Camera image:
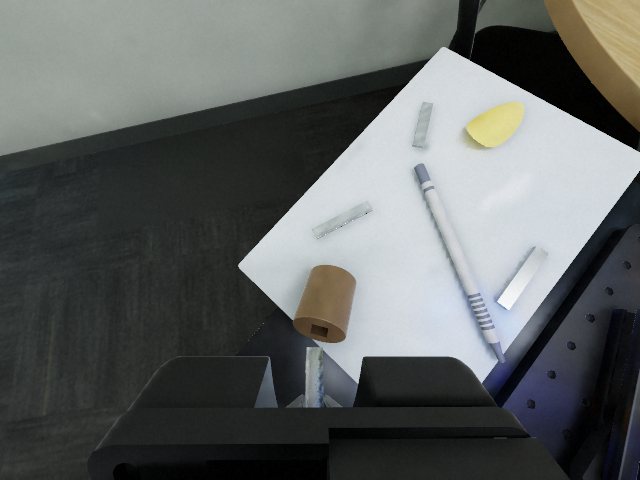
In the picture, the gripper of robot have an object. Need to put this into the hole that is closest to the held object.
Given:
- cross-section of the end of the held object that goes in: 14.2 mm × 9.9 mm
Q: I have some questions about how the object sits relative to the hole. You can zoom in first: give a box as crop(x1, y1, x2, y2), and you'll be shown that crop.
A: crop(270, 290, 400, 420)
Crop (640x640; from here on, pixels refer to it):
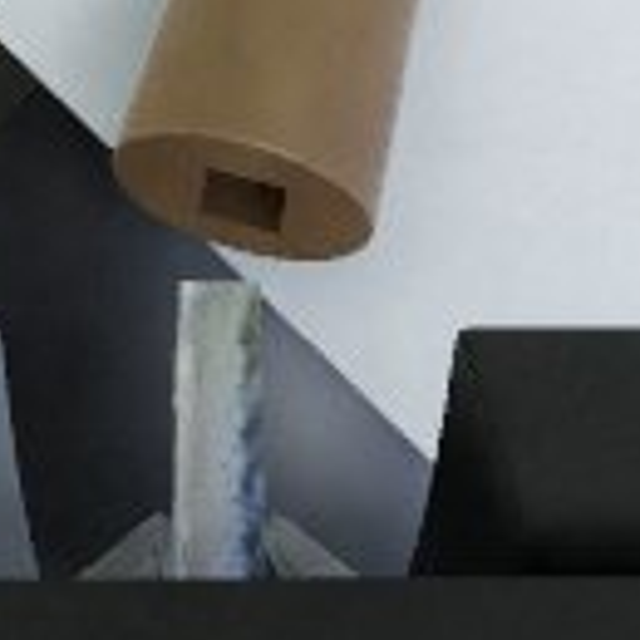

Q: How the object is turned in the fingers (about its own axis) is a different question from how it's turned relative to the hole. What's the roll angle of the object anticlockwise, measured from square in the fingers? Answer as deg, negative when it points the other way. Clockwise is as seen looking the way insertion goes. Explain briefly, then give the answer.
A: Across its leading end, its midline runs from [178, 302] to [256, 303]
Square in the fingers, that would run from [178, 302] to [256, 302]
So it's rolled about 2° clockwise
So: -2

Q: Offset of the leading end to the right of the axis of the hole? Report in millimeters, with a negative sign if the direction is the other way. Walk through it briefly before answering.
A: Leading end at [217, 302], hole at [240, 201]
Gap along the axis ≈ 14.5 mm
Pushed straight in, it lands at [246, 195]
Its miss has a component of 4.2 px to the right
Scale that way ≈ 7.4 px/mm
Offset = 4.2 / 7.4 = 0.6 mm
So: 0.6

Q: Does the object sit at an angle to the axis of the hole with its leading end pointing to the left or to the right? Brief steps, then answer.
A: Leading end at [217, 302]
20 mm back along its center line: [216, 475]
If it were straight, that would be at [172, 472]
The difference has a component of 43.3 px to the right
At about 8.59 px/mm, that's 43.3 / 8.59 = 5.0 mm
Its tail end leans asin(5.0 / 20) = 14° that way, so its leading end points to the left
So: left

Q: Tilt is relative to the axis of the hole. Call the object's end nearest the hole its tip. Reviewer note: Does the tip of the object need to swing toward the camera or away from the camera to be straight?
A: The tip needs to swing 6° toward the camera.

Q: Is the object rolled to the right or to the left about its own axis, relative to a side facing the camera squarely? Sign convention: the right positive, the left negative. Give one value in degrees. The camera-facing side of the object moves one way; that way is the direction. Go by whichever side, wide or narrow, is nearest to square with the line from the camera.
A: 2
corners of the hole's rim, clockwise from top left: [198, 164], [287, 188], [279, 235], [196, 212]
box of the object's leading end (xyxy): [177, 278, 259, 325]
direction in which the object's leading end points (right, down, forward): [-0.01, -0.70, 0.71]
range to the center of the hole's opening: 18.6 cm
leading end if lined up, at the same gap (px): [211, 307]
